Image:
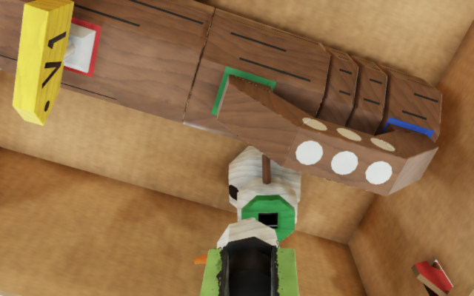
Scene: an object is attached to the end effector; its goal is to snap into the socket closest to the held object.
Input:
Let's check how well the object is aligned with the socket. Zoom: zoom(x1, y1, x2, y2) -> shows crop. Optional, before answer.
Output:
zoom(190, 160, 310, 280)
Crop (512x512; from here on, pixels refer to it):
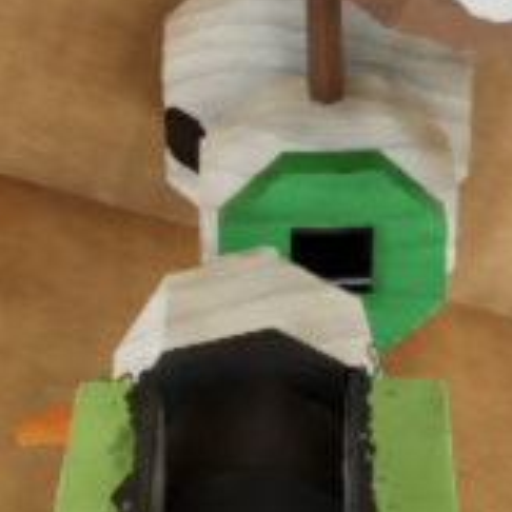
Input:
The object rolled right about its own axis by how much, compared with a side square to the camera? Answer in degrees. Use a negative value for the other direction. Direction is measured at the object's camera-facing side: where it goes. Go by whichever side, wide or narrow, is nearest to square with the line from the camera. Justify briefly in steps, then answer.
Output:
Across its leading end, its midline runs from (217, 279) to (279, 265)
Square to the camera, that would run from (215, 273) to (280, 272)
So it's rolled about 13° left
=> -13
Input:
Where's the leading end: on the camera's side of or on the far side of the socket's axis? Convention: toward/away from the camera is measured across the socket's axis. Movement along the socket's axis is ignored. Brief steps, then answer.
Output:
Leading end at (248, 272), socket at (332, 267)
Gap along the axis ≈ 8.5 mm
Pushed straight in, it lands at (246, 226)
Its miss has a component of 47.3 px towards the camera
Scale that way ≈ 7.6 px/mm
Offset = 47.3 / 7.6 = 6.2 mm
=> Camera's side
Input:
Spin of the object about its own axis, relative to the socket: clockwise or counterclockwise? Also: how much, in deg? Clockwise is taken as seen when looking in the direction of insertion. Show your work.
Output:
Across its leading end, its midline runs from (217, 279) to (279, 265)
Matched to the socket, that would run from (215, 273) to (280, 272)
So it's rolled about 13° counterclockwise
=> Counterclockwise, 13°
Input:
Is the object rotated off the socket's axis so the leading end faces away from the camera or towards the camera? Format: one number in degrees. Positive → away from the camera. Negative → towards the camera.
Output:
4
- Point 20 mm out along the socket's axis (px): (345, 386)
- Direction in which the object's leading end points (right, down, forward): [0.01, -0.38, 0.93]
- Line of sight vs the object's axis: 32°
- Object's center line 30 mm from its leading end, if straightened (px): (255, 471)
